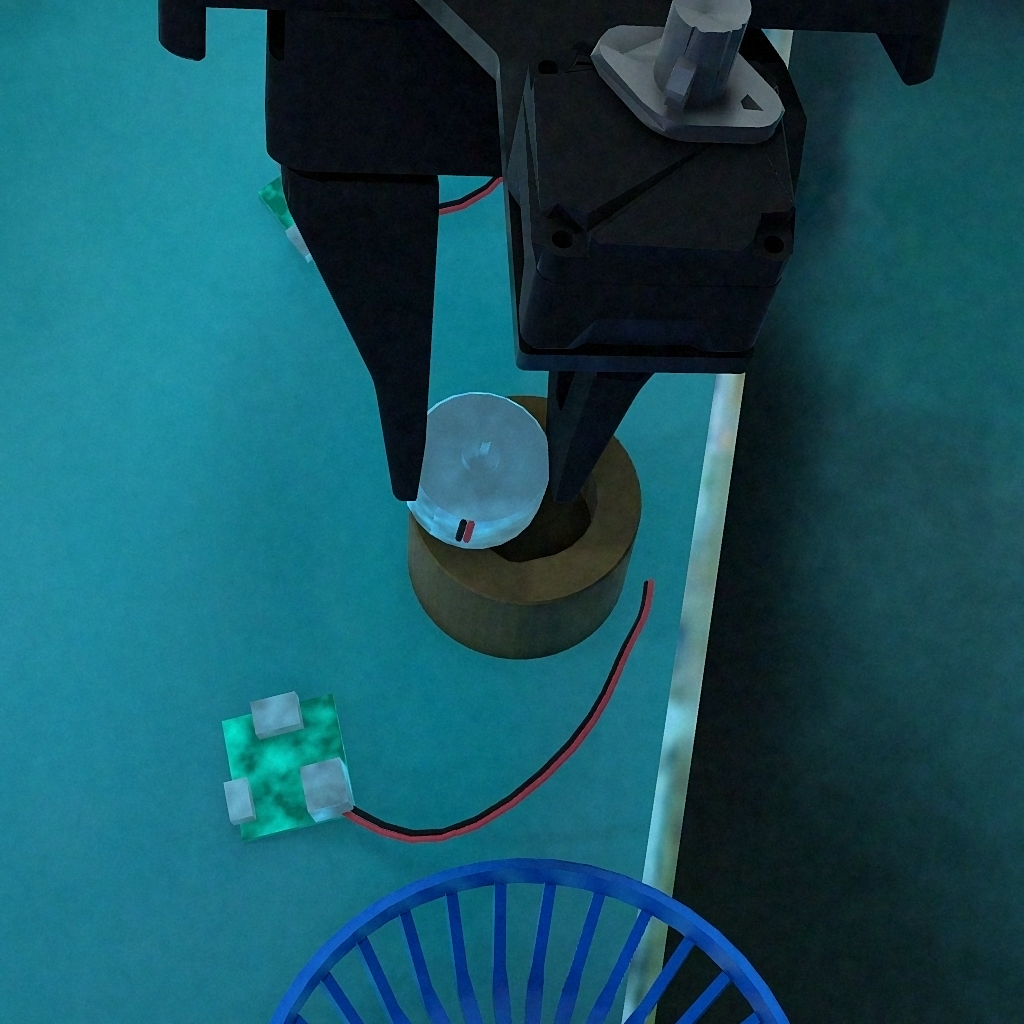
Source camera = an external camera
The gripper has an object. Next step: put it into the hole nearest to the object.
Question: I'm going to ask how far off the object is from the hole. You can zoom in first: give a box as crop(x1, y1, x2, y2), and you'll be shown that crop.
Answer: crop(280, 310, 700, 730)
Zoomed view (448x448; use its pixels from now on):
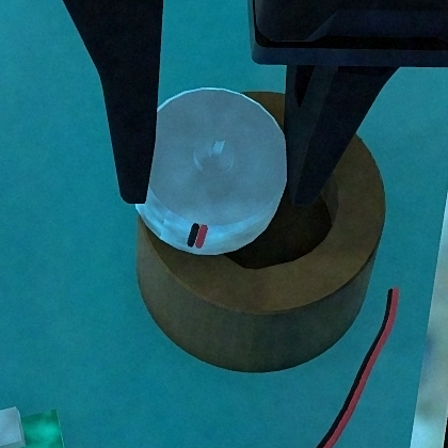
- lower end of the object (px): [206, 183]
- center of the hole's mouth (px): [262, 198]
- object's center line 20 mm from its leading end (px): [219, 137]
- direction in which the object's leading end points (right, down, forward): [-0.12, 0.33, 0.94]
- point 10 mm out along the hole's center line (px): [266, 171]
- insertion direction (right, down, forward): [-0.06, 0.43, 0.90]
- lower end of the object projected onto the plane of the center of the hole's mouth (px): [204, 200]

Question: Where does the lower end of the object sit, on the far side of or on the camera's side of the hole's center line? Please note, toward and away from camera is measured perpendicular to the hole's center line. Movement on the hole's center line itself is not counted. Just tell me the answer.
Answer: camera's side

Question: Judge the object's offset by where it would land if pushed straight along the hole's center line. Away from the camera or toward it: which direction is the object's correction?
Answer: Away from the camera.

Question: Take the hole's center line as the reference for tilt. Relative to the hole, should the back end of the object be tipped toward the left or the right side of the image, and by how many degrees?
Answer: Toward the left side, 4 degrees

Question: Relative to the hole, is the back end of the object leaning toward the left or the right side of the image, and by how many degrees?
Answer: Toward the right side, 4 degrees

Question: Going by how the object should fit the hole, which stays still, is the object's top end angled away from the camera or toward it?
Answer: The top end is angled 5 degrees toward the camera.

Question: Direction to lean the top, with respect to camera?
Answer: Away from the camera.
